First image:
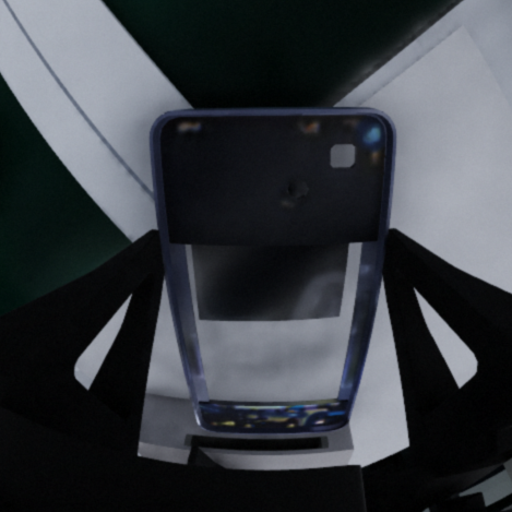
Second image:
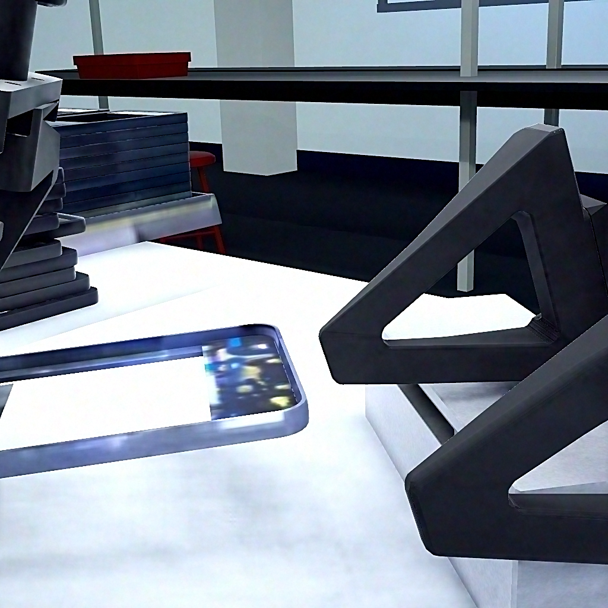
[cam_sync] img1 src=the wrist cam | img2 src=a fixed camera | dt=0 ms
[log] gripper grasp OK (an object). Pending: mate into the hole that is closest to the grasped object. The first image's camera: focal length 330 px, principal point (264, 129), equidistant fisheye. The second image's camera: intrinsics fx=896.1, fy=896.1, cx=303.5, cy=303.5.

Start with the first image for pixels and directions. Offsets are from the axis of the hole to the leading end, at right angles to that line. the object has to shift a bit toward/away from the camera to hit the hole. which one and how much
away, 6 mm
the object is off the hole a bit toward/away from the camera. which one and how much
toward, 6 mm
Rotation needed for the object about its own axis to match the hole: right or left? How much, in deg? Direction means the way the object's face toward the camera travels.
0 degrees
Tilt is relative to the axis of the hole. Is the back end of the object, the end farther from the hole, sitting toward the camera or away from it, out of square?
Away from it
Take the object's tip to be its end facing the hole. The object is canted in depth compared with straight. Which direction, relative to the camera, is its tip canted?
Toward the camera
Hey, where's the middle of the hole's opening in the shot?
(255, 444)
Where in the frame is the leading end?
(273, 430)
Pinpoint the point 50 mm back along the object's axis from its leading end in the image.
(273, 377)
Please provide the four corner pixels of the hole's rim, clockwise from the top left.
(192, 434), (320, 436), (322, 448), (190, 445)
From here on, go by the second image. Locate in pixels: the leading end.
(293, 369)
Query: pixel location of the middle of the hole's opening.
(409, 387)
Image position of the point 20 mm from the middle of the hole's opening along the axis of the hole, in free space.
(342, 394)
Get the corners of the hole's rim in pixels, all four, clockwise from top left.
(376, 332), (454, 429), (454, 461), (376, 356)
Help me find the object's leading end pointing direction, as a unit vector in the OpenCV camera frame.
[0.98, -0.13, 0.12]
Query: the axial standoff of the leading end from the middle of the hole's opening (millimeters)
32 mm
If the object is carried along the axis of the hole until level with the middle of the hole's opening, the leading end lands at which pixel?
(399, 359)
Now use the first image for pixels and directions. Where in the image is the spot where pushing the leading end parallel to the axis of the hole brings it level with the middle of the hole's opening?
(274, 451)
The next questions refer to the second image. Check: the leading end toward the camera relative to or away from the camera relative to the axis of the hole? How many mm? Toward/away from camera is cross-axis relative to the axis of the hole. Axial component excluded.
away, 8 mm
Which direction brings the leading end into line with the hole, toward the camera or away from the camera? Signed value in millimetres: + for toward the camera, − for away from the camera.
8
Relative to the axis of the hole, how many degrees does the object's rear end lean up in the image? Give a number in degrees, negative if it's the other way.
-3
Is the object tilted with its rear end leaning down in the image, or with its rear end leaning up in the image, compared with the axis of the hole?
down
